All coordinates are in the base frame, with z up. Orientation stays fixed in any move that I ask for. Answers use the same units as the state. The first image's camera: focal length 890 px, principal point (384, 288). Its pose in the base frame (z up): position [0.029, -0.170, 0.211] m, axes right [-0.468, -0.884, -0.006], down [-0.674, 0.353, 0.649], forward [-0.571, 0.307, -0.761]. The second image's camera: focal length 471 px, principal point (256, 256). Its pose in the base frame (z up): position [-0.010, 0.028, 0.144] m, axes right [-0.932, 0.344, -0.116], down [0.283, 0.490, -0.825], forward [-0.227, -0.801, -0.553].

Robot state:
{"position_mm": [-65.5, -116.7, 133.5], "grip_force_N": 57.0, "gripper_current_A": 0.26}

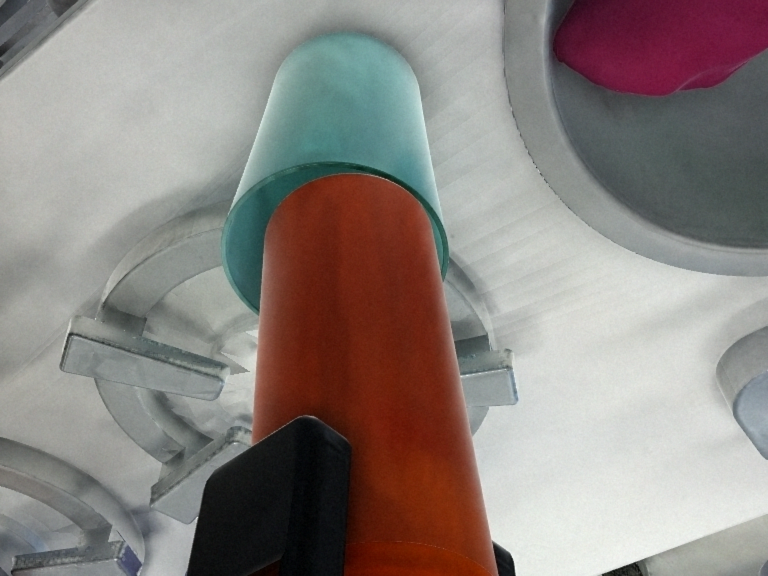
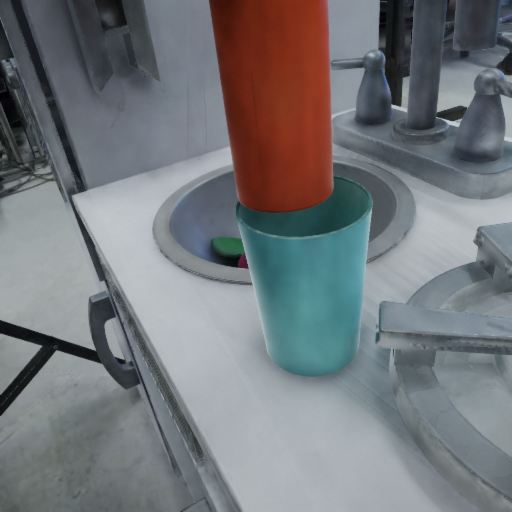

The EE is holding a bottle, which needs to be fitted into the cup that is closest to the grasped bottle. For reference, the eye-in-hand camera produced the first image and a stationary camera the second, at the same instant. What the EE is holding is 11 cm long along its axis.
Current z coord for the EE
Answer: 133.5
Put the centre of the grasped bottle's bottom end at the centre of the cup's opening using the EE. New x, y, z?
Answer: [-69.5, -111.0, 131.8]
